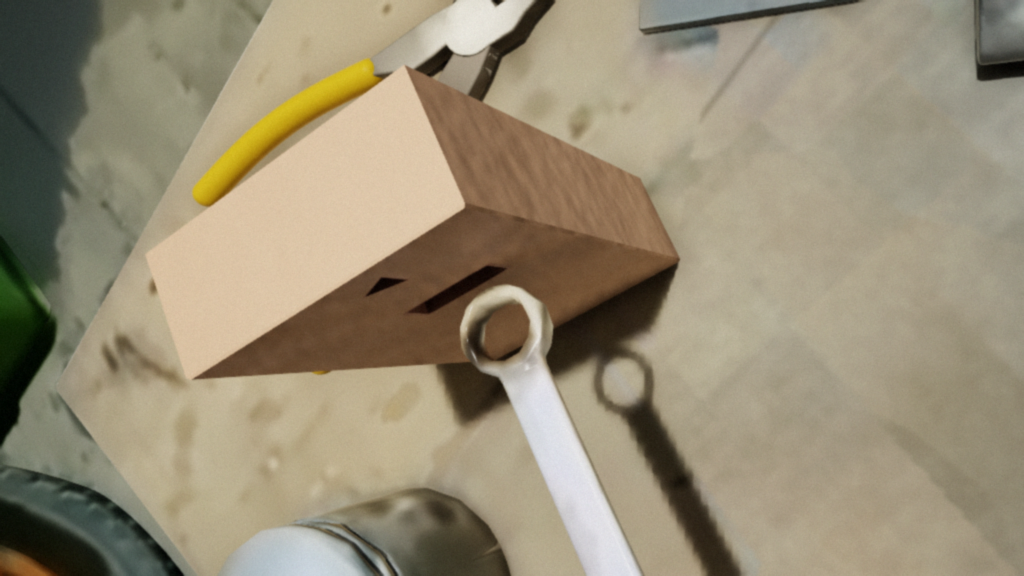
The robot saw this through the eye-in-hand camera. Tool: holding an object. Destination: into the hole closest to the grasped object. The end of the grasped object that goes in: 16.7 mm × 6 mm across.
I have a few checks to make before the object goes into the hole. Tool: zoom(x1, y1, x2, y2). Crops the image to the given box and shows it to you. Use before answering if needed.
zoom(210, 66, 720, 576)
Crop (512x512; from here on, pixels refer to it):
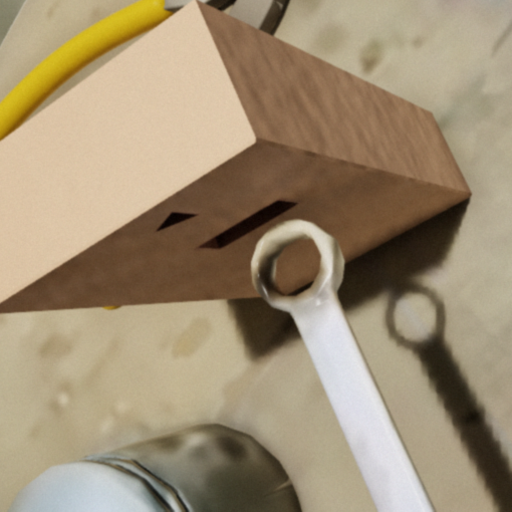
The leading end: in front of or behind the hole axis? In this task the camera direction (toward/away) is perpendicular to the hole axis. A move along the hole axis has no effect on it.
In front
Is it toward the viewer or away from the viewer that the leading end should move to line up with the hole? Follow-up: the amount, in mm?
Away, 2.1 mm
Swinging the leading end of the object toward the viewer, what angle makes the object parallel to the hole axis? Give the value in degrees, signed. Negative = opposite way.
9
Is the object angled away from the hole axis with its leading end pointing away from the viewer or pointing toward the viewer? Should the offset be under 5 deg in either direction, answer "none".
Away
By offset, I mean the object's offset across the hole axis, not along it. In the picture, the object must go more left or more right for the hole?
More left
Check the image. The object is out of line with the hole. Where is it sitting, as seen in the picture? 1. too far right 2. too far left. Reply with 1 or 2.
1
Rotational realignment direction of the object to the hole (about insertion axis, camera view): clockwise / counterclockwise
counterclockwise
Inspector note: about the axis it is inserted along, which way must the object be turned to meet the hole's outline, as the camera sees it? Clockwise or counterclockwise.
counterclockwise
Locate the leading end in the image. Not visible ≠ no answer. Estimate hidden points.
(280,228)
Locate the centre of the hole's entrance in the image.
(248,225)
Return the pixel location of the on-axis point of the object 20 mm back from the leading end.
(323,323)
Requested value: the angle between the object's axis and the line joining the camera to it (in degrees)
67 deg
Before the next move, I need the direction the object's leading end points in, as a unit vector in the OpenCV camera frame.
[-0.39, -0.84, 0.38]
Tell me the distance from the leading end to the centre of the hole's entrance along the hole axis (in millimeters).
3.6 mm
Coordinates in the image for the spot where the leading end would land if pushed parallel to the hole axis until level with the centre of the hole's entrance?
(273,211)
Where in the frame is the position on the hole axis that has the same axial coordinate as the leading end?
(255,242)
